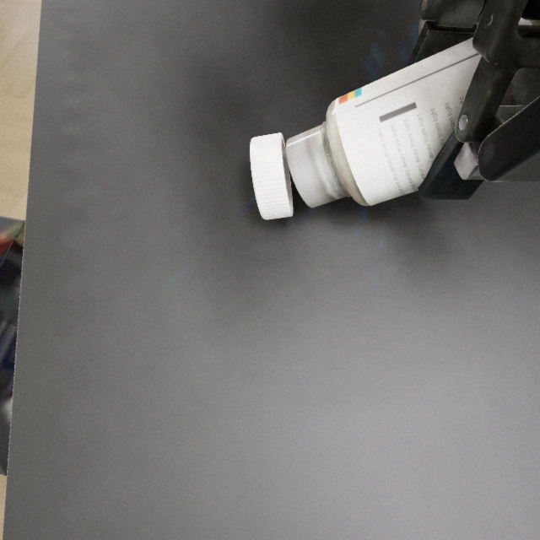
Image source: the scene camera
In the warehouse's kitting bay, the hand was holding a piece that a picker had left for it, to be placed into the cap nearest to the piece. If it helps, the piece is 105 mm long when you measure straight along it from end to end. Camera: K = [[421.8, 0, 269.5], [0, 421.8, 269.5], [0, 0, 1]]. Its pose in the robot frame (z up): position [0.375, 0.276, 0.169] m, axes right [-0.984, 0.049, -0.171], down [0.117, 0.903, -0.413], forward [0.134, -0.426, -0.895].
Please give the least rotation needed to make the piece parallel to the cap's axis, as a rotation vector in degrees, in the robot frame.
[0, -19, -1]
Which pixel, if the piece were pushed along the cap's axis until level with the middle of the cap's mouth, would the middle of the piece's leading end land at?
(287, 175)
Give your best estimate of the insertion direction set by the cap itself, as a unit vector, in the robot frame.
[1.00, 0.00, 0.00]
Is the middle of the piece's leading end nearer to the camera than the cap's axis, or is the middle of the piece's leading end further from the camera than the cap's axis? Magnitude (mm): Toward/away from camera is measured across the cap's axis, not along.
Can't tell exactly from this view: probably between 3.0 mm nearer and 27.0 mm further. A closer look or another angle would help.
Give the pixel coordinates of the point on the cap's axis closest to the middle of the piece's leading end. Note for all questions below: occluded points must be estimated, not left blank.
(302, 172)
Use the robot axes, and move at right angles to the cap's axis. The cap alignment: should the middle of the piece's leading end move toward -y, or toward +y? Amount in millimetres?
+y, 0.3 mm
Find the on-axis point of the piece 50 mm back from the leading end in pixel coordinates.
(406, 133)
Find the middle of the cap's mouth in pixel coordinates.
(287, 175)
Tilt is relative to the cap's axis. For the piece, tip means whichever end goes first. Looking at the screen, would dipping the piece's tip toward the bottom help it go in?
No
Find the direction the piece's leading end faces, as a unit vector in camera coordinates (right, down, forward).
[-0.87, 0.25, 0.41]
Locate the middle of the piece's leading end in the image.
(302, 173)
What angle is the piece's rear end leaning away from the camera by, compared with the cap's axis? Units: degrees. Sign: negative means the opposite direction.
-15
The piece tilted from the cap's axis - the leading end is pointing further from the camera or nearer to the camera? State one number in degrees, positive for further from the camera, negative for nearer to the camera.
+15
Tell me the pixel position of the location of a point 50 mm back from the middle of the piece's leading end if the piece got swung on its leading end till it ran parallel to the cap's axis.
(408, 157)
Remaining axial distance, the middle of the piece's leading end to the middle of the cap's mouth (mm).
7.3 mm
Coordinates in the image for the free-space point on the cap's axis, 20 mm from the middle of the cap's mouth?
(328, 169)
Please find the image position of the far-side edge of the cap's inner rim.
(289, 174)
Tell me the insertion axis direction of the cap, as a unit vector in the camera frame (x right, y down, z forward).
[-0.98, 0.12, 0.14]
